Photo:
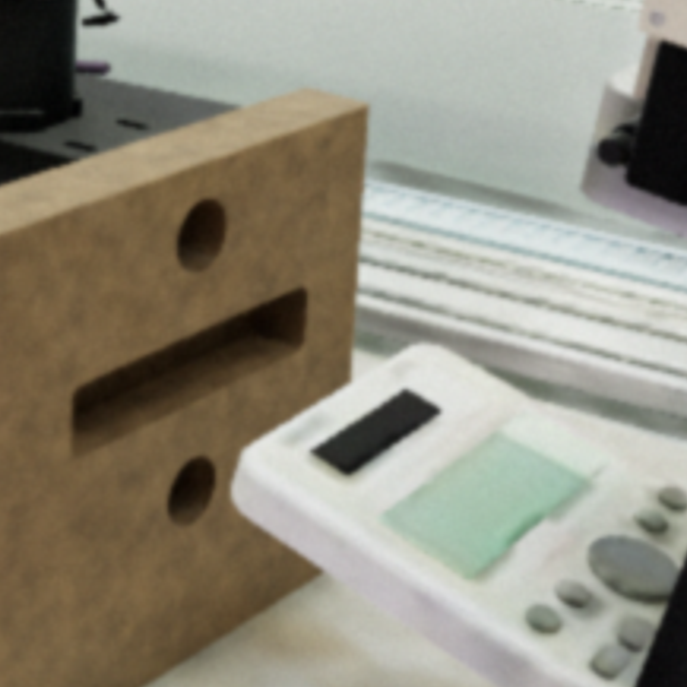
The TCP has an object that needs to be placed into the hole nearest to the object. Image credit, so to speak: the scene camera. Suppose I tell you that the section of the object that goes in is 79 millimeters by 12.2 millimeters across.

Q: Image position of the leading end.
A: (326, 410)

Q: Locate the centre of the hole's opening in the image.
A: (196, 366)

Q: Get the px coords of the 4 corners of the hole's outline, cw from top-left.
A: (72, 388), (308, 282), (304, 348), (70, 462)

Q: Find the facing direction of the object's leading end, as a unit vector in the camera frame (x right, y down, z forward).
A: [-0.75, -0.43, 0.51]

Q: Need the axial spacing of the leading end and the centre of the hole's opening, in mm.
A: 37.2 mm

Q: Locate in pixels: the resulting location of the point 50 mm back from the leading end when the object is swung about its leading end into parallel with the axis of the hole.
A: (528, 489)

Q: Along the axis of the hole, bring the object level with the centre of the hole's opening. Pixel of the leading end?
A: (195, 359)

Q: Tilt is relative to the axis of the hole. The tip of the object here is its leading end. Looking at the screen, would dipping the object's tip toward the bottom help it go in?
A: Yes

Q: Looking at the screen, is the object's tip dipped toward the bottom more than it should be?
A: No

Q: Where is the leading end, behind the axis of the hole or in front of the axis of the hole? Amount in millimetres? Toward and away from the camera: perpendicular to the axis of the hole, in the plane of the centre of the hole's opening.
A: In front, 1.6 mm

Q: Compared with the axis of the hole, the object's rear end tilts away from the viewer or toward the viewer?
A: Away

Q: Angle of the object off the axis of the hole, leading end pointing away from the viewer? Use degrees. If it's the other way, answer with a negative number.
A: -10

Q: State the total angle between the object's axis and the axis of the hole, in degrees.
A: 14°
